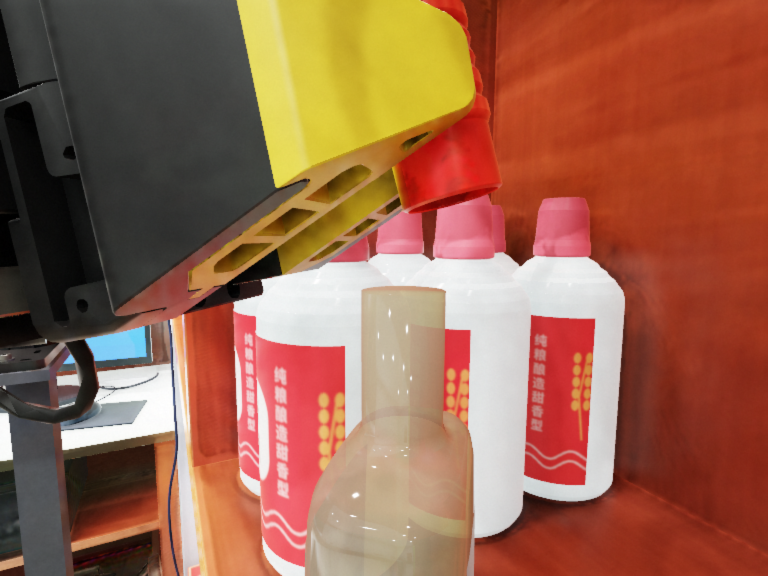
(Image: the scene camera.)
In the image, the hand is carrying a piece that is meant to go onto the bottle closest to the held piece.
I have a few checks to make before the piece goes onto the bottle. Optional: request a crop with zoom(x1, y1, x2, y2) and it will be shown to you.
zoom(310, 40, 670, 400)
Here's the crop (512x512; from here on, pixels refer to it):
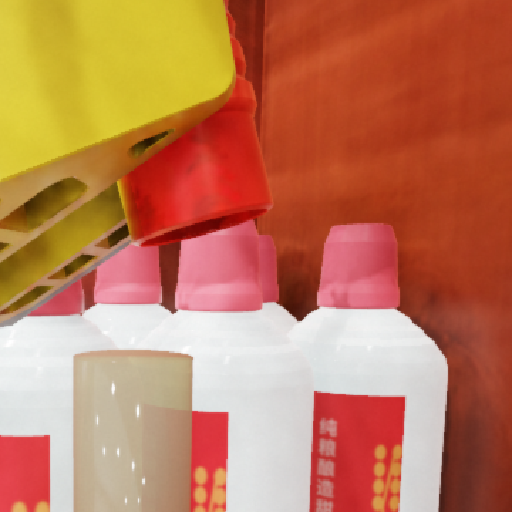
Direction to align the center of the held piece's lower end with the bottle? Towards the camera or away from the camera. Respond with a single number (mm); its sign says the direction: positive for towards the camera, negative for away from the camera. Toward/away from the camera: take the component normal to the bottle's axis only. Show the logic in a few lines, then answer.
Lower end at [202, 229], bottle at [132, 356]
Gap along the axis ≈ 19.0 mm
Pushed straight on, it lands at [199, 359]
Its miss has a component of 1.6 px towards the camera
Scale that way ≈ 0.83 px/mm
Offset = 1.6 / 0.83 = 1.9 mm
=> -1.9
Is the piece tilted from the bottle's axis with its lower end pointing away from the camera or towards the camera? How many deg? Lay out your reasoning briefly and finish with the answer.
If it were straight, the piece would be seen about 94° from end-on
It's seen about 96° from end-on
Its back end leans 96 - 94 = 2° away from the camera, so its lower end points towards the camera
=> Towards, 2°
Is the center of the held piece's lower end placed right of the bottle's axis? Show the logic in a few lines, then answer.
Lower end at [202, 229], bottle at [132, 356]
Gap along the axis ≈ 19.0 mm
Pushed straight on, it lands at [199, 359]
Its miss has a component of 67.2 px right
Scale that way ≈ 6.65 px/mm
Offset = 67.2 / 6.65 = 10.1 mm
=> Yes
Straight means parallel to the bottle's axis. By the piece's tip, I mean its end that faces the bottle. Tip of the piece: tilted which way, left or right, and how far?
15° to the right
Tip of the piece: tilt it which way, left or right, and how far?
15° to the left
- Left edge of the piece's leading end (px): [133, 247]
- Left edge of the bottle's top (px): [72, 355]
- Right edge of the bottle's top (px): [193, 357]
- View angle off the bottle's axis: 83°
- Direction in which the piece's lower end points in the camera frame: [0.25, 0.97, 0.05]
